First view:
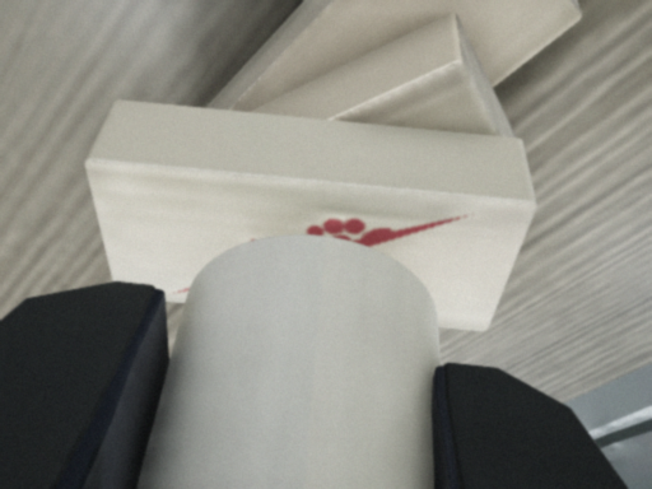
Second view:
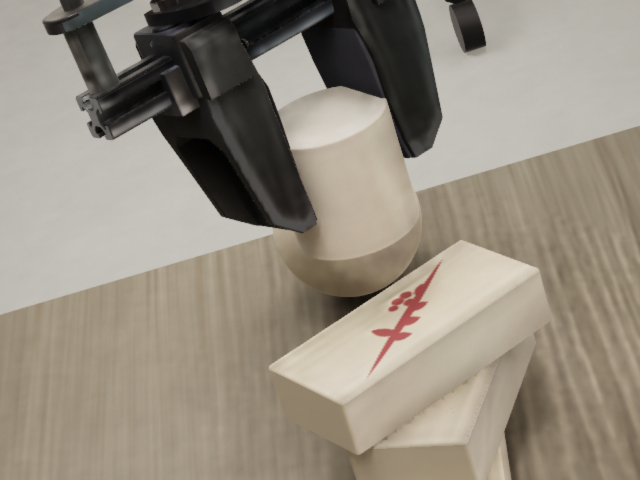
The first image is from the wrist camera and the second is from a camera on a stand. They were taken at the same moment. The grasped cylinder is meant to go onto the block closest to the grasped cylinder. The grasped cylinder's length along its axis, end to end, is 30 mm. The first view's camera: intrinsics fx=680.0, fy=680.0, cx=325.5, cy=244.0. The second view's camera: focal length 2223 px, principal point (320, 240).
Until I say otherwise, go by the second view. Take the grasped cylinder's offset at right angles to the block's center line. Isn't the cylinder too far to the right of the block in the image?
No

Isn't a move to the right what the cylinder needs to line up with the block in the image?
Yes

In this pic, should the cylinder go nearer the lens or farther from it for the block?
Nearer
